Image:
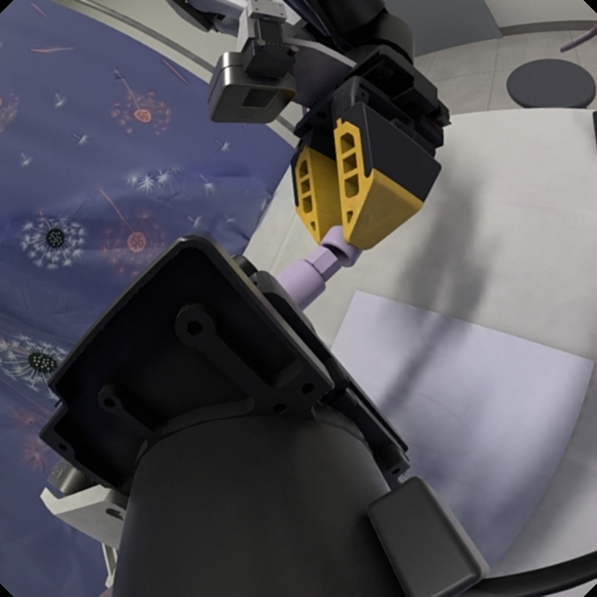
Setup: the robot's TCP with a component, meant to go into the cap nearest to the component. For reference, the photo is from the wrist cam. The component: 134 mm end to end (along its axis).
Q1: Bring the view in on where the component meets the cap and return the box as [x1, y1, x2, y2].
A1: [260, 210, 380, 330]
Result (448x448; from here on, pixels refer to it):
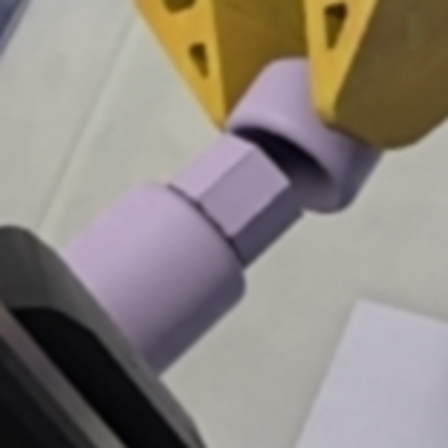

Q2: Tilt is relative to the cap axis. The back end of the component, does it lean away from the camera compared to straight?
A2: Yes

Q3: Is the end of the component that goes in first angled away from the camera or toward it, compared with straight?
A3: toward

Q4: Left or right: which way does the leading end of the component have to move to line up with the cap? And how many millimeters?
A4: Right, 2 mm

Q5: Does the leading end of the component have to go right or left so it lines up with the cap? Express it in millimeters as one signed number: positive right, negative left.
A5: 2

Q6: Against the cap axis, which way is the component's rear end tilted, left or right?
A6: Left

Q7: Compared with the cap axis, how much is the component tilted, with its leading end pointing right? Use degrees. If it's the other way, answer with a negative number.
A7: 12

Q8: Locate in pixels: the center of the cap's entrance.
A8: [284, 169]

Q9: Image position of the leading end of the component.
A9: [260, 179]

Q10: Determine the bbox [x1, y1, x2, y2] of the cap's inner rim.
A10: [230, 126, 340, 211]

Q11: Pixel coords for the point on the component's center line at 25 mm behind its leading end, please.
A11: [130, 296]

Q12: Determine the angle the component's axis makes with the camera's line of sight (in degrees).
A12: 70°

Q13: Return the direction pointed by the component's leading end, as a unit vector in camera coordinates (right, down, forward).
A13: [0.72, -0.67, 0.18]

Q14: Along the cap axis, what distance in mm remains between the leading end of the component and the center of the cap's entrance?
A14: 4 mm

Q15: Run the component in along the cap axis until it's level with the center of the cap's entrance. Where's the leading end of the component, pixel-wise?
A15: [273, 159]

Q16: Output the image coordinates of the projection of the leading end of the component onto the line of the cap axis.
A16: [271, 189]

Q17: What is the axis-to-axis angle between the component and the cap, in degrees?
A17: 13°
